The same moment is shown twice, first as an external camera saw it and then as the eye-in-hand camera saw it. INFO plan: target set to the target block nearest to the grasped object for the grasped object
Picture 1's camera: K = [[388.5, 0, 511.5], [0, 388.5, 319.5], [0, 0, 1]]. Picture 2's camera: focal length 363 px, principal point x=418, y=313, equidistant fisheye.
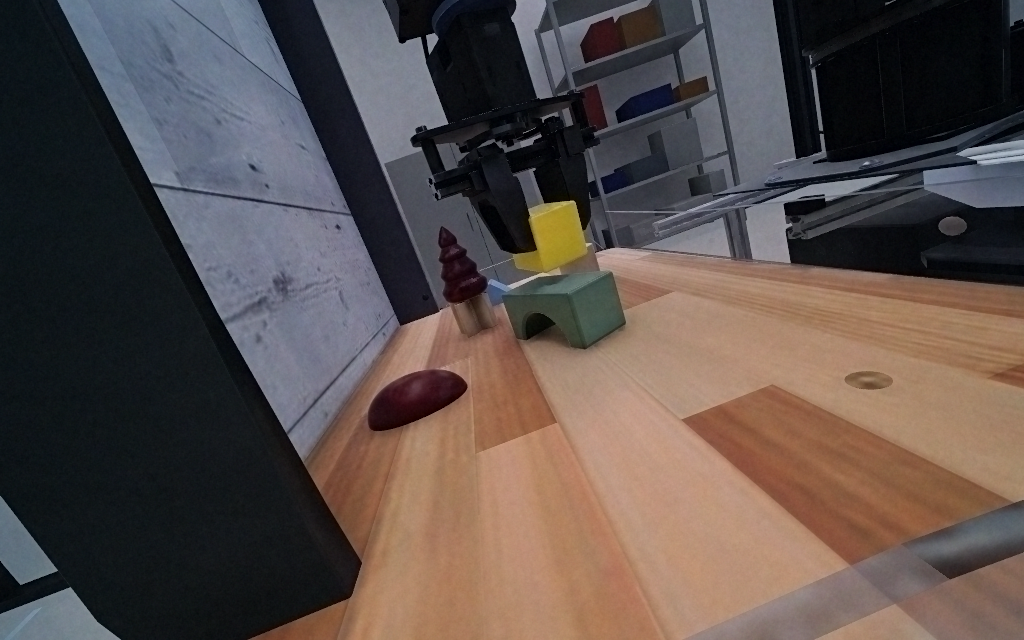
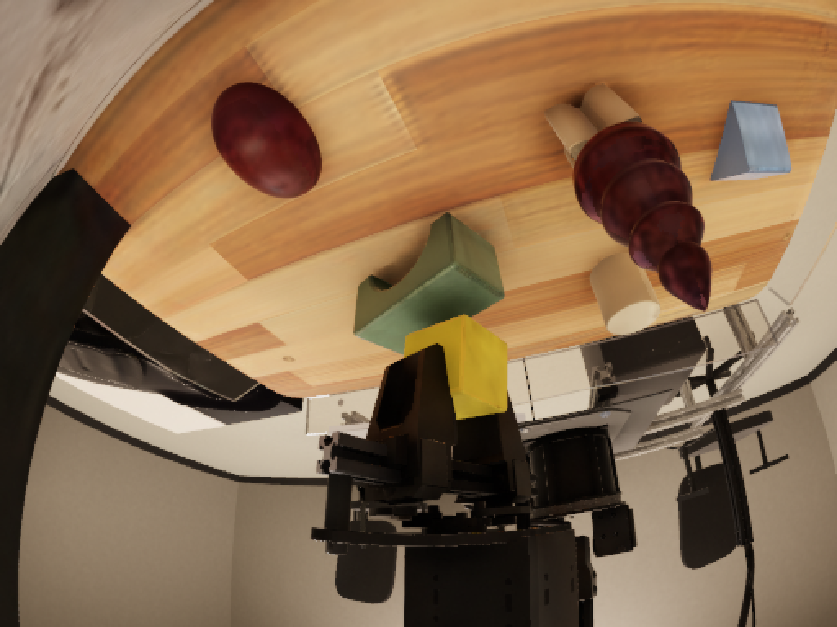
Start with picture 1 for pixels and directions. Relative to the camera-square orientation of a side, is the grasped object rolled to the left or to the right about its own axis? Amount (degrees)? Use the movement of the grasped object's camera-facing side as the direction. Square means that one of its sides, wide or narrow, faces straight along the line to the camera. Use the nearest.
32 deg right
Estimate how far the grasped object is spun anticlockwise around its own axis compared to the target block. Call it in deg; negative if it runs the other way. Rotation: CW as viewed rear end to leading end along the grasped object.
-5
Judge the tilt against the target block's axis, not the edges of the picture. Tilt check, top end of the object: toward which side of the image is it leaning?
Right
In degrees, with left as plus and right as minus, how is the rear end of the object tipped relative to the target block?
-3°
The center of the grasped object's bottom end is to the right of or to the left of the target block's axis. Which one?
right
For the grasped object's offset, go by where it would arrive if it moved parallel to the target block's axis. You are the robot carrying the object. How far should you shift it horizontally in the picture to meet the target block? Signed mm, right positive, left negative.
-3.8 mm
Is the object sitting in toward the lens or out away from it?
out
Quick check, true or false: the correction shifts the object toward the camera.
True
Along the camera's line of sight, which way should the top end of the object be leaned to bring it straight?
Away from the camera
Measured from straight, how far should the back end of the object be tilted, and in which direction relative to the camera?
7°, away from the camera
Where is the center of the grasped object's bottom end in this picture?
x=551, y=261
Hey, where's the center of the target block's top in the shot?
x=550, y=282
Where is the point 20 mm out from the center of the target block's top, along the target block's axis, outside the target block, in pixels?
x=538, y=246
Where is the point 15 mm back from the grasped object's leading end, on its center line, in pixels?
x=544, y=235
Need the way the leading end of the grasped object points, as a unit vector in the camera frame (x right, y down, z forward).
[0.28, 0.89, 0.37]
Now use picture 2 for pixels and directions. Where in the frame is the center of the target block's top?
x=424, y=318
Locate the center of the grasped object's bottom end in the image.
x=457, y=338
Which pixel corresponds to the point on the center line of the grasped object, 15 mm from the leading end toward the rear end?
x=455, y=373
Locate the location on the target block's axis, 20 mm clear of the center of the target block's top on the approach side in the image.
x=425, y=363
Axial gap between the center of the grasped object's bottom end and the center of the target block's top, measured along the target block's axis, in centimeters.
0.88 cm
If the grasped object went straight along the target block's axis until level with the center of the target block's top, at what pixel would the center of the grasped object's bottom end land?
x=455, y=319
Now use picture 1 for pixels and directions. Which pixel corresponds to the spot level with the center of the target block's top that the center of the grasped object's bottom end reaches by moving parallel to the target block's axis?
x=556, y=276
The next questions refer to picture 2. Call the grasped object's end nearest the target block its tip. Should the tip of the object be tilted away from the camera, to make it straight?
Yes
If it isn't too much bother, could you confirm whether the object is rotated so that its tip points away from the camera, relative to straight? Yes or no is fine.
No
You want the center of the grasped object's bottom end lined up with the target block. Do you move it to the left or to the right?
left
